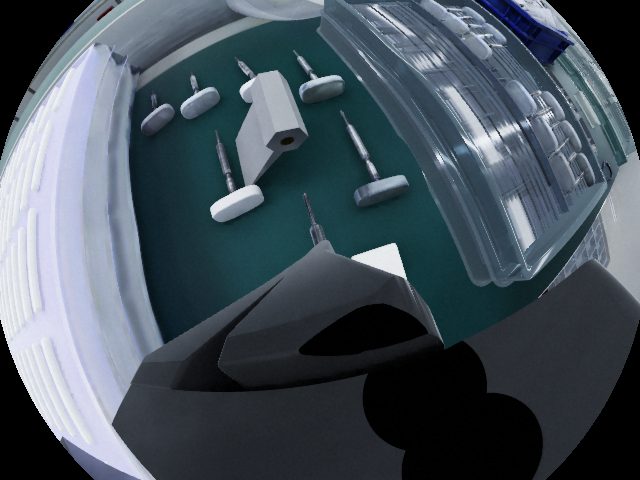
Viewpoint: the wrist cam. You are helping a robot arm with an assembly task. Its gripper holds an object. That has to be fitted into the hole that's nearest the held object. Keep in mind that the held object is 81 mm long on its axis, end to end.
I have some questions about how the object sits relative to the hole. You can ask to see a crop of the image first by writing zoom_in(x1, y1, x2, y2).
zoom_in(230, 90, 410, 270)
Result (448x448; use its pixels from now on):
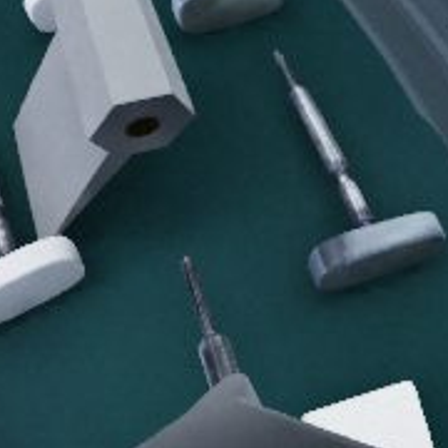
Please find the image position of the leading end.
(185, 257)
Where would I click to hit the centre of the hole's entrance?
(142, 127)
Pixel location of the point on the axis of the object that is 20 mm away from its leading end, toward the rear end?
(214, 347)
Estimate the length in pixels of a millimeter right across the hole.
4.8
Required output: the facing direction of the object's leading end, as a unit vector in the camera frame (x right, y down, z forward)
[-0.29, -0.90, 0.31]
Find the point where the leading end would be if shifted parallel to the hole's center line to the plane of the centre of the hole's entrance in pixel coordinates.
(145, 135)
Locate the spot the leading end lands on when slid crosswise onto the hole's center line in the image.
(183, 252)
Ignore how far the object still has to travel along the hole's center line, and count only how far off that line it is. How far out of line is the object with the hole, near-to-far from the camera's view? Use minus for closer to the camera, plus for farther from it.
+4 mm
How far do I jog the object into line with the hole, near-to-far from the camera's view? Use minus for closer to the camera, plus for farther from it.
-4 mm
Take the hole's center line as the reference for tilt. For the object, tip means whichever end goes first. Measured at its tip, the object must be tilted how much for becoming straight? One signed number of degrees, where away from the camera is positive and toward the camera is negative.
-12°
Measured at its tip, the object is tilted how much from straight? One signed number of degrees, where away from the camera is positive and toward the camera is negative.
+12°
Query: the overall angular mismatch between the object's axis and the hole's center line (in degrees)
12 degrees
